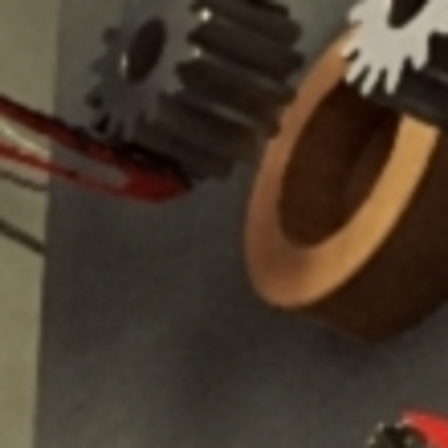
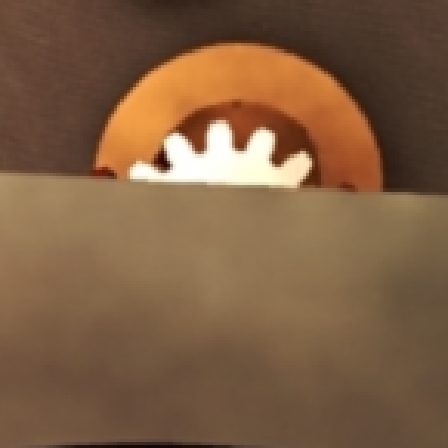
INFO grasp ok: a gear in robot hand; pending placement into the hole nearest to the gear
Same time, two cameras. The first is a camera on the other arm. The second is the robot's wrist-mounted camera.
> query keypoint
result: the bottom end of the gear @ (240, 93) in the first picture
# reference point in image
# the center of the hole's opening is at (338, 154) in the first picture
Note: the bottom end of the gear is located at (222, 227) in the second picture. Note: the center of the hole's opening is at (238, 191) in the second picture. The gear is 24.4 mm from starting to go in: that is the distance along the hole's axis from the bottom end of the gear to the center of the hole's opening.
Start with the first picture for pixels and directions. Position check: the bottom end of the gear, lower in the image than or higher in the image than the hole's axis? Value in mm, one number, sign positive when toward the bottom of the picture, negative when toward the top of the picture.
-3.3
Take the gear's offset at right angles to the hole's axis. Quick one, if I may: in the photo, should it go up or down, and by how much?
Down, 3.3 mm
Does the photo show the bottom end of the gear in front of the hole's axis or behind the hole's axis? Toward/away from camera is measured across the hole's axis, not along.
behind
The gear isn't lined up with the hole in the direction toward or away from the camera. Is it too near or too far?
Too far
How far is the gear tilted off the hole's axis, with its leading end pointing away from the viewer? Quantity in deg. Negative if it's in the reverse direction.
8.6
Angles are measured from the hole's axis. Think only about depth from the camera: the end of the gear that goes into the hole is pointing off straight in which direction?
Away from the camera
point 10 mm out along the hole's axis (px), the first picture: (297, 136)
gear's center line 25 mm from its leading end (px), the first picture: (144, 52)
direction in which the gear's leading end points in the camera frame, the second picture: [0.00, -0.02, 1.00]
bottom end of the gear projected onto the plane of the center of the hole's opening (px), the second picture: (223, 203)
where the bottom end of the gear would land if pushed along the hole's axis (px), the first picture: (338, 137)
